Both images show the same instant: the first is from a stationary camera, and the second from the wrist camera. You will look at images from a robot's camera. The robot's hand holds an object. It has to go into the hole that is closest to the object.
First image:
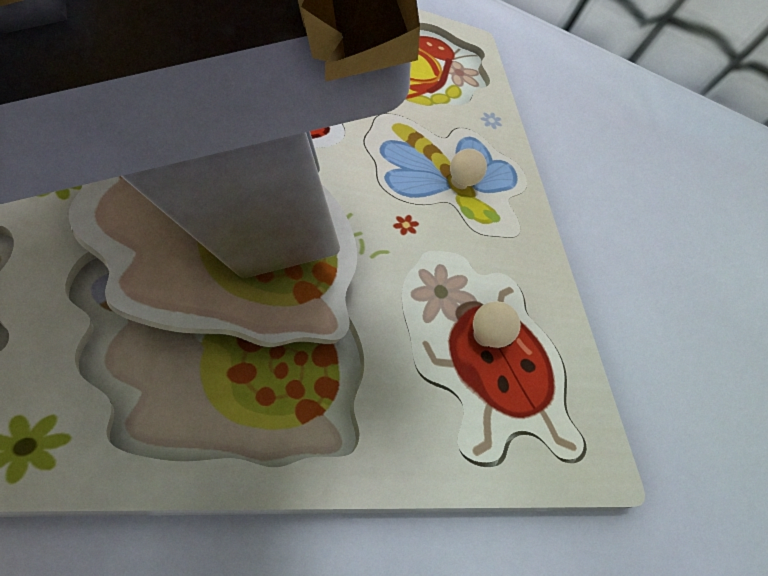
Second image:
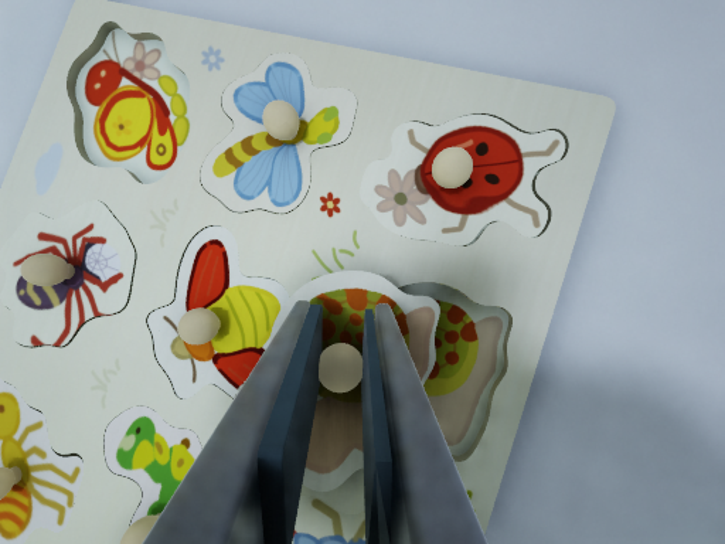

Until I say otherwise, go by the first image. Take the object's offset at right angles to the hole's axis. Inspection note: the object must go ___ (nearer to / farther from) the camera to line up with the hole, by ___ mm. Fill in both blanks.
Nearer to, 23.2 mm
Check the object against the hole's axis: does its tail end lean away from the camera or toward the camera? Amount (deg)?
10° toward
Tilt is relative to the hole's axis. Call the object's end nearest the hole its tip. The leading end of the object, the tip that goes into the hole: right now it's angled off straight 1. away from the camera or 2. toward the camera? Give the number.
1
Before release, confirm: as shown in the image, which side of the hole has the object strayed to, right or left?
Left
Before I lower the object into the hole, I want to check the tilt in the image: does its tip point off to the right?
No
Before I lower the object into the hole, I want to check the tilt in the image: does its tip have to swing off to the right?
Yes
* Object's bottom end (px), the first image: [213, 230]
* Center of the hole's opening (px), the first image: [217, 345]
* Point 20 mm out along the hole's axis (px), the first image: [218, 301]
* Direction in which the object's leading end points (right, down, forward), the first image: [-0.42, 0.37, 0.83]
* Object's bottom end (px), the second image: [335, 382]
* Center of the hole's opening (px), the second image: [412, 384]
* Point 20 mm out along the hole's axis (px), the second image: [415, 408]
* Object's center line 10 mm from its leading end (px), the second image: [333, 391]
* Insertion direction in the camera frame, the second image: [0.13, 0.08, 0.99]
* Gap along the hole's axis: 12.6 mm
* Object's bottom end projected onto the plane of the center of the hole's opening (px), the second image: [343, 371]
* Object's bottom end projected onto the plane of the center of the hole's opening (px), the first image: [213, 261]
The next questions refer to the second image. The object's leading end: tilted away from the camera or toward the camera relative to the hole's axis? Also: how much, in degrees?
7° away
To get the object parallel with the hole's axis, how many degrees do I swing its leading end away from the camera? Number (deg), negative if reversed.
-7
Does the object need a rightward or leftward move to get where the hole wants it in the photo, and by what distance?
Rightward, 23.0 mm
